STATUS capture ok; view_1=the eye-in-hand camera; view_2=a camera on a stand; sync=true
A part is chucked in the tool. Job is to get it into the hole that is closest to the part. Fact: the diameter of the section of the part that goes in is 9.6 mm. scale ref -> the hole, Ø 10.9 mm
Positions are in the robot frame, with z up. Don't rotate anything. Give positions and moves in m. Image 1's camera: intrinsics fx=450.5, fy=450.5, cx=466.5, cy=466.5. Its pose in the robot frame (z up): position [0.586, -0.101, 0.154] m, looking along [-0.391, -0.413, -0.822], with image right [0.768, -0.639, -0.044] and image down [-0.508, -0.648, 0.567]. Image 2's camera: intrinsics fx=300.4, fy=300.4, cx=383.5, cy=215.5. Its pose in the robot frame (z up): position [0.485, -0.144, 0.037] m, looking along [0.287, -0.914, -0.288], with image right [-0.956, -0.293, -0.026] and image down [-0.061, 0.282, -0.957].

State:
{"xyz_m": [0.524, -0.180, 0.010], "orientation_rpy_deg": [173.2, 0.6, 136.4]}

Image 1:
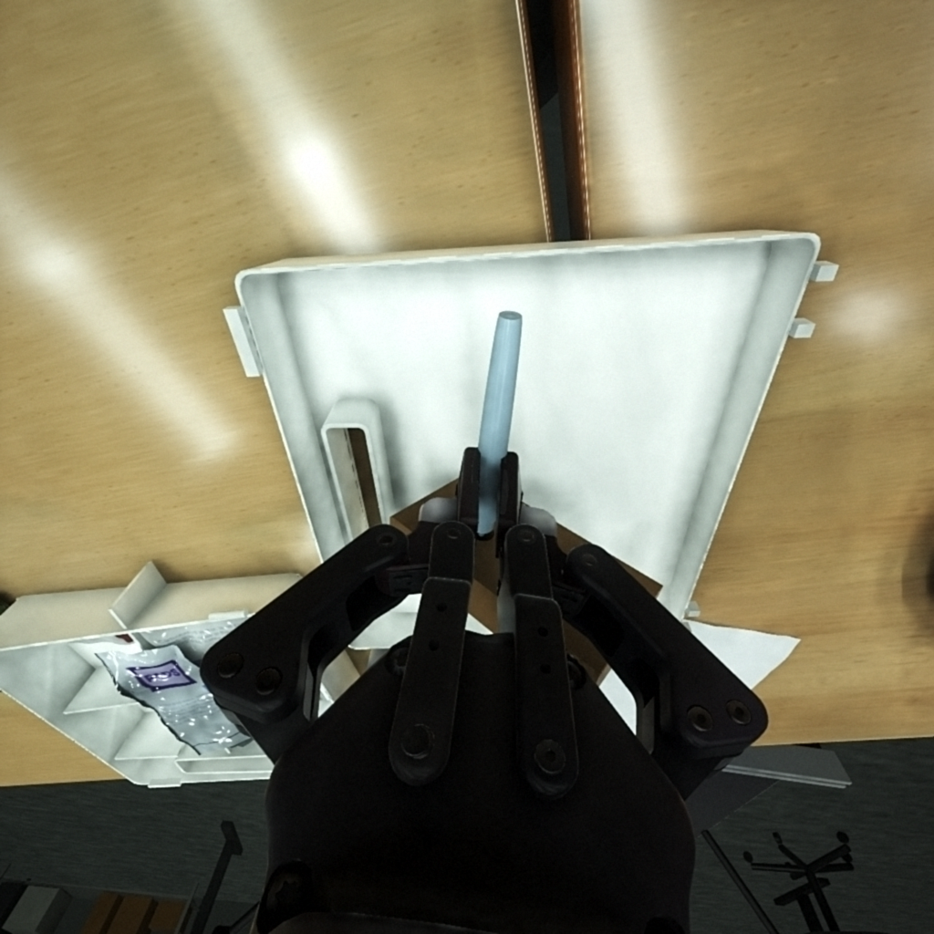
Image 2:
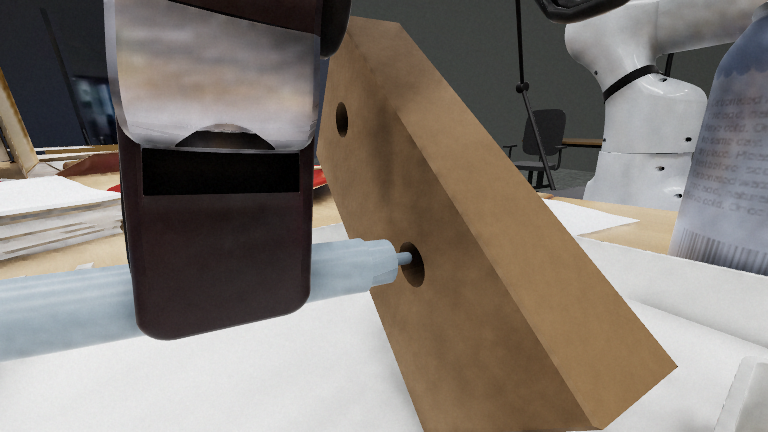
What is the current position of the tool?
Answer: [0.524, -0.180, 0.010]
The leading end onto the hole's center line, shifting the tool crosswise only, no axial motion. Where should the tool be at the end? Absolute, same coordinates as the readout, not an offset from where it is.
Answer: [0.524, -0.180, 0.008]
